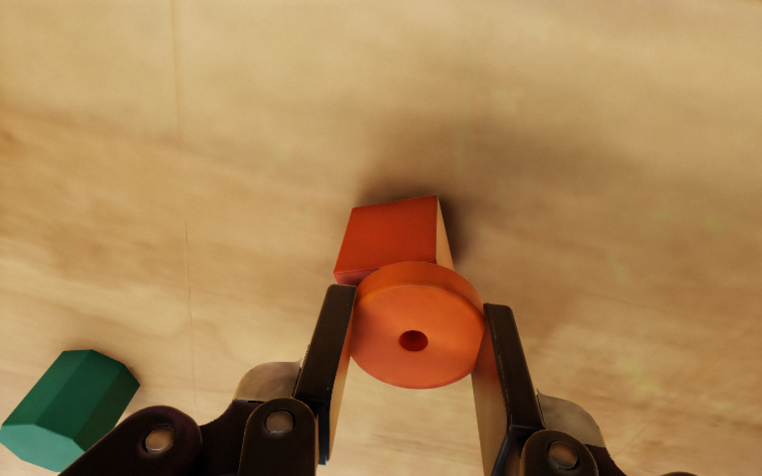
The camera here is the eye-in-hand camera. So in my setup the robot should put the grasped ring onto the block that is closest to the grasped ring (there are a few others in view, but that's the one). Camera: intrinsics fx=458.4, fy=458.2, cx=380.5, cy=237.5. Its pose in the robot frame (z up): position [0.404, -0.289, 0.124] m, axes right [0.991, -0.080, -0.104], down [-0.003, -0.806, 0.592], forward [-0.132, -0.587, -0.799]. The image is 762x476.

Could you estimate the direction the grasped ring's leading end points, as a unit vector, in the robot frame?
[-0.02, -0.08, -1.00]

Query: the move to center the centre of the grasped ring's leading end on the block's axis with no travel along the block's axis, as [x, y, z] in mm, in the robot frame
[-5.4, -0.1, 0.0]

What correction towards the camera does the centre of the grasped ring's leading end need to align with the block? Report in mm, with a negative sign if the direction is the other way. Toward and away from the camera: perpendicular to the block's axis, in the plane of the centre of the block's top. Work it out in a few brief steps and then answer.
Leading end at (416, 315), block at (396, 310)
Gap along the axis ≈ 1.8 mm
Pushed straight on, it lands at (416, 311)
Its miss has a component of 1.7 px nearer to the camera
Scale that way ≈ 2.56 px/mm
Offset = 1.7 / 2.56 = 0.7 mm
=> -0.7

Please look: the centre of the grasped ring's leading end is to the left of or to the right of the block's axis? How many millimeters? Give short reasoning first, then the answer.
Leading end at (416, 315), block at (396, 310)
Gap along the axis ≈ 1.8 mm
Pushed straight on, it lands at (416, 311)
Its miss has a component of 19.5 px to the right
Scale that way ≈ 3.62 px/mm
Offset = 19.5 / 3.62 = 5.4 mm
=> 5.4 mm right

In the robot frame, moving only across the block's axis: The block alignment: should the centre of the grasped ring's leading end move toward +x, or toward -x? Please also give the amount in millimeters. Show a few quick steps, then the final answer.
Move to the right ≈ -5.4 mm, along [0.99, -0.11, 0.00]
Move further from the camera ≈ 0.7 mm, along [-0.11, -0.99, 0.00]
x: -5.4 × 0.99 + 0.7 × -0.11 = -5.4 mm
=> 5.4 mm -x

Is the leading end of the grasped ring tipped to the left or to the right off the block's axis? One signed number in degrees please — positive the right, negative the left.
-1

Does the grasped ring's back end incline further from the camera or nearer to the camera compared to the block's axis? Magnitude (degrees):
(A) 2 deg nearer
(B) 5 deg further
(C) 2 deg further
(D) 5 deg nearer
D
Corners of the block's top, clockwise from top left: (330, 273), (435, 258), (457, 345), (365, 354)
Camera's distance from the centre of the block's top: 12.9 cm
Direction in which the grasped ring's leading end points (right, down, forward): [0.09, -0.52, 0.85]
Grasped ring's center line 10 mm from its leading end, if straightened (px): (414, 344)
